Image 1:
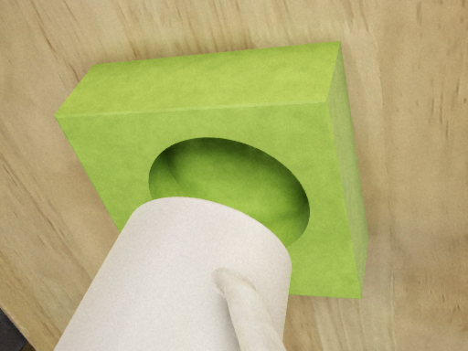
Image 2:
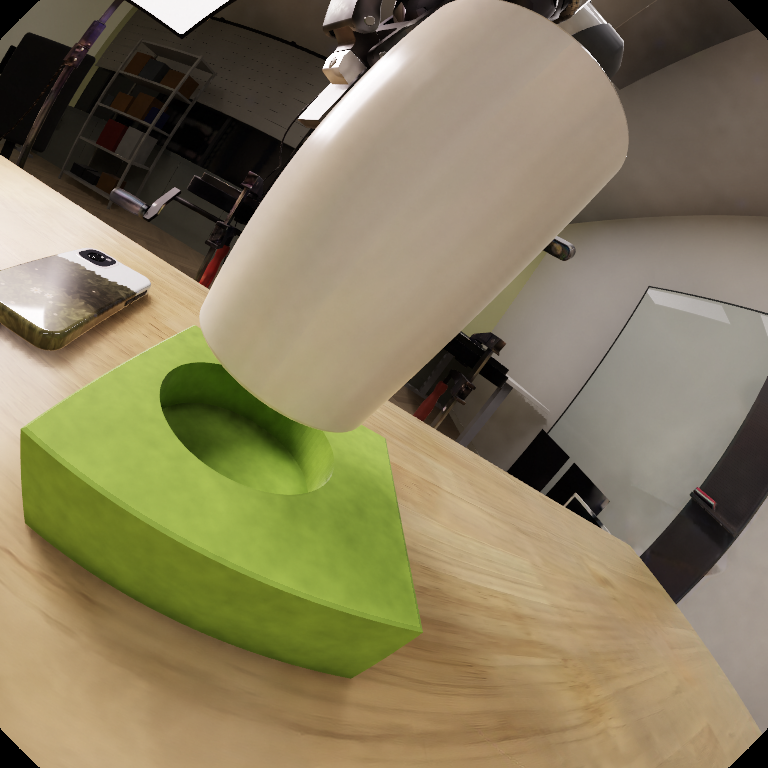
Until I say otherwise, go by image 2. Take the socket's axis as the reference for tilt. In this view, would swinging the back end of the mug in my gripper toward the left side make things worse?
No
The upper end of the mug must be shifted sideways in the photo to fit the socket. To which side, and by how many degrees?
Left, 6°
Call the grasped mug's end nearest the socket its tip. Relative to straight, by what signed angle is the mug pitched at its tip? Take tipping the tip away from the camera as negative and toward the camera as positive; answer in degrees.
-2°
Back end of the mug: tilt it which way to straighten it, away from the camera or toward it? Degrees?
Away from the camera, 2°
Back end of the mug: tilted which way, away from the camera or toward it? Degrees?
Toward the camera, 2°
